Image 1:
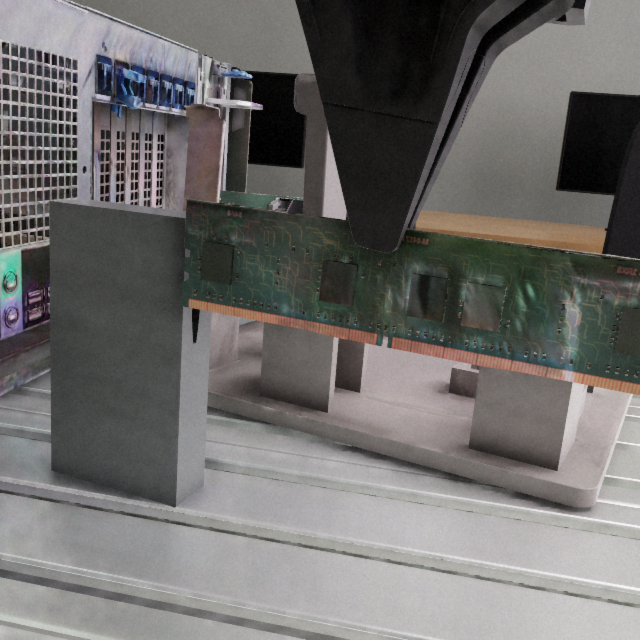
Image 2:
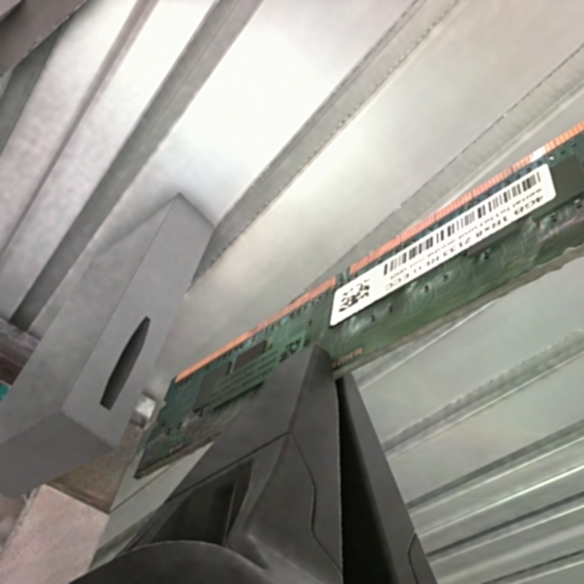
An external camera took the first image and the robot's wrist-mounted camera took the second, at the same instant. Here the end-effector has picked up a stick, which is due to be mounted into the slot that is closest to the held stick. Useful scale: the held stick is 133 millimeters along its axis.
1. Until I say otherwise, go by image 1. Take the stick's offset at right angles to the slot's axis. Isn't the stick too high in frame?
Yes

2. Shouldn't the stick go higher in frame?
No

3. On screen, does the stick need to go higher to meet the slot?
No

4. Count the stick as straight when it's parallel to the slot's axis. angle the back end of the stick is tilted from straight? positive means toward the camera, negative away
-2°

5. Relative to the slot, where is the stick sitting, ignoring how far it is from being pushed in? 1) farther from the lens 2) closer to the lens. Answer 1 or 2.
2

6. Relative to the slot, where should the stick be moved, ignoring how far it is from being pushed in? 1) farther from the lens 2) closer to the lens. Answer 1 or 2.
1

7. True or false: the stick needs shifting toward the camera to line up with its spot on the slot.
False
